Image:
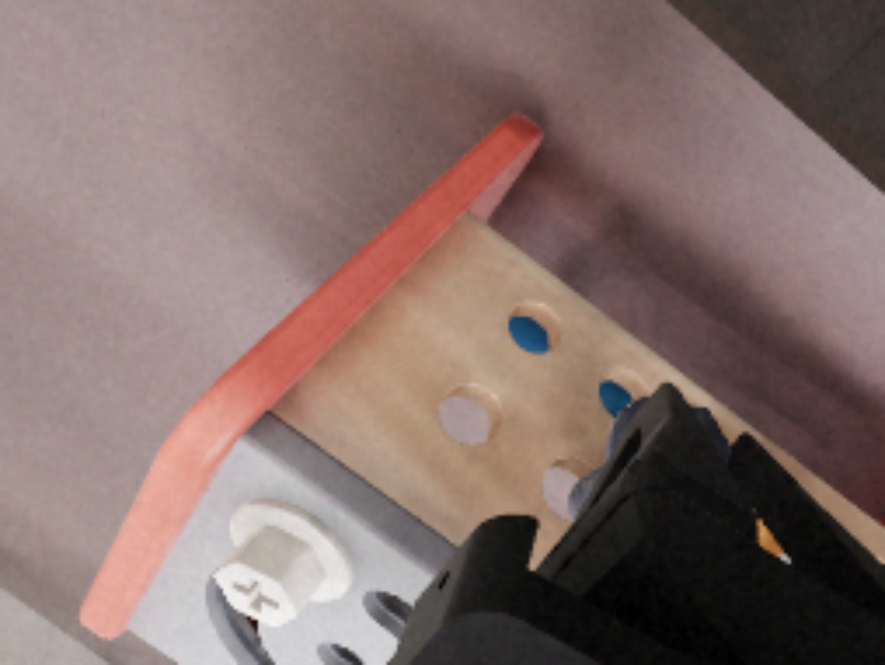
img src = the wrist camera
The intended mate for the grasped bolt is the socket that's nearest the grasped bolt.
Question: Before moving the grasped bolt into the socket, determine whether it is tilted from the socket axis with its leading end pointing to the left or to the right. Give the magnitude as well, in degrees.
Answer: Hard to tell from this view: somewhere between 17° left and 11° right. A closer look or another angle would help.

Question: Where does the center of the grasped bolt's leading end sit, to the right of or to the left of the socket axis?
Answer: Right

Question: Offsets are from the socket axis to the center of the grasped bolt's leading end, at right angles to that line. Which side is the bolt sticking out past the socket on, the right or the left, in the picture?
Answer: right

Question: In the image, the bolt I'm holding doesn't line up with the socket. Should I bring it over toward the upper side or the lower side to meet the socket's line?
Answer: upper

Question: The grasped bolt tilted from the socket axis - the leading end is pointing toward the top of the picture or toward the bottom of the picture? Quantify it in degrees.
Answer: Unclear from this view: somewhere between 19° up and 9° down. A closer look or another angle would help.

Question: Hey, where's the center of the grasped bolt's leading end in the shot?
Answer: x=590, y=506

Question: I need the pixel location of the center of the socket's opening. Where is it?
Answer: x=572, y=488

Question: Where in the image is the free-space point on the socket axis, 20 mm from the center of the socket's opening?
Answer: x=604, y=464

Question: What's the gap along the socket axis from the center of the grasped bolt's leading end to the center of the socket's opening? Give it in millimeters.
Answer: 0.6 mm

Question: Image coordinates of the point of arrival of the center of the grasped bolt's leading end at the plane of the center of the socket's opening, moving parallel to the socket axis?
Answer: x=589, y=507
